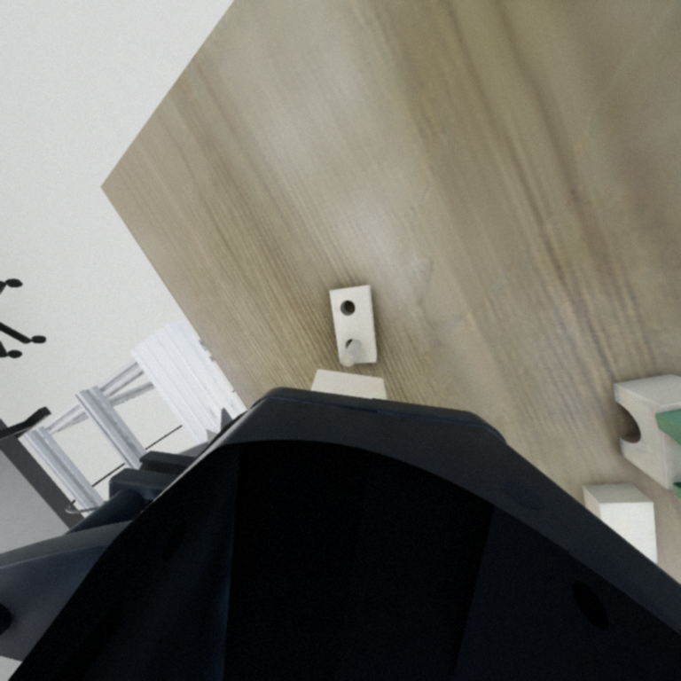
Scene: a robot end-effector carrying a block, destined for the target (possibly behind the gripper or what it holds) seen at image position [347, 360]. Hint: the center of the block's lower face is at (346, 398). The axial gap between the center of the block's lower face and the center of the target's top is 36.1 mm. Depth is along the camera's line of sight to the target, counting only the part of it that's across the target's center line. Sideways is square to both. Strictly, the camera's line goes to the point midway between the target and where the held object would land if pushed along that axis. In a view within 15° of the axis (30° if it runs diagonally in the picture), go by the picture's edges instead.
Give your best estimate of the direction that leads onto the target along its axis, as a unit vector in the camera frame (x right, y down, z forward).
[0.23, -0.27, 0.94]
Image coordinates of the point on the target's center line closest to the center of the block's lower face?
(332, 387)
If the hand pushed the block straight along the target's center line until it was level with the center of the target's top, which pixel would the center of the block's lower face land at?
(357, 368)
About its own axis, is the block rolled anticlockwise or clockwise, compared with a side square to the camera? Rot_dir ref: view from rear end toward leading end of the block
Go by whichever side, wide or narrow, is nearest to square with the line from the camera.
clockwise
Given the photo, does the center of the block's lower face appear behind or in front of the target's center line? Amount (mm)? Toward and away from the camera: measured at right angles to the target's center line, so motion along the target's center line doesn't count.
behind, 2.0 mm
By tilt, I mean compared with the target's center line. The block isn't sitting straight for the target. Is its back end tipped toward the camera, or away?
Away
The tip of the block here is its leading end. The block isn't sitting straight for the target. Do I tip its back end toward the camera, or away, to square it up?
Toward
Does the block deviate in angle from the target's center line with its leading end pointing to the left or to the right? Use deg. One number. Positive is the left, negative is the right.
11
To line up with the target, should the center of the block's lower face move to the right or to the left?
left
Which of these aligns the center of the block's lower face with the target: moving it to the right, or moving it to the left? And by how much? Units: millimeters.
left, 8.0 mm
